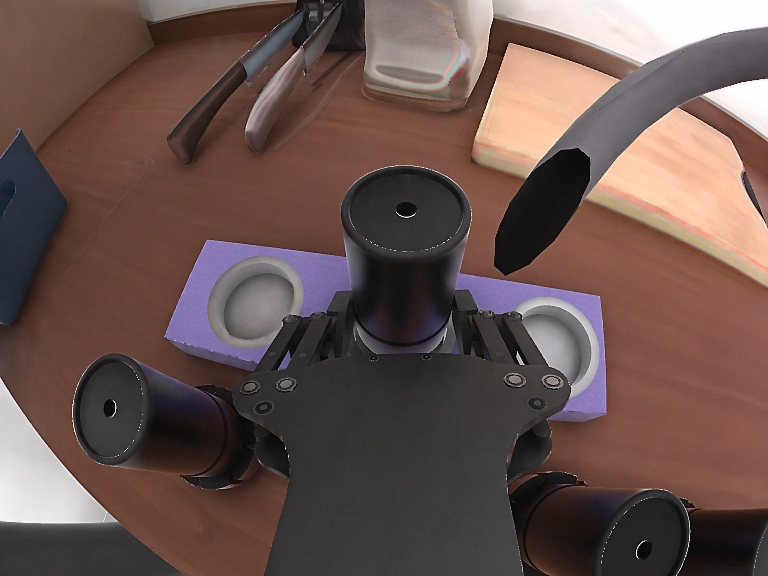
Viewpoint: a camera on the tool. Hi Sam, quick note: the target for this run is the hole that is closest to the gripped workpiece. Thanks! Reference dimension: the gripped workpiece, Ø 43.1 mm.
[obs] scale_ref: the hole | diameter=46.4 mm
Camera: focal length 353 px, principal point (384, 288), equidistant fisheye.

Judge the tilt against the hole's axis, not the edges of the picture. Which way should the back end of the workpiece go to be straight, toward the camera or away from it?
Toward the camera, by 3°.
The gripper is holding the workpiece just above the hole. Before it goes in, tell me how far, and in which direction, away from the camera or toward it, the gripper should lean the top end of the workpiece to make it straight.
3 degrees, toward the camera
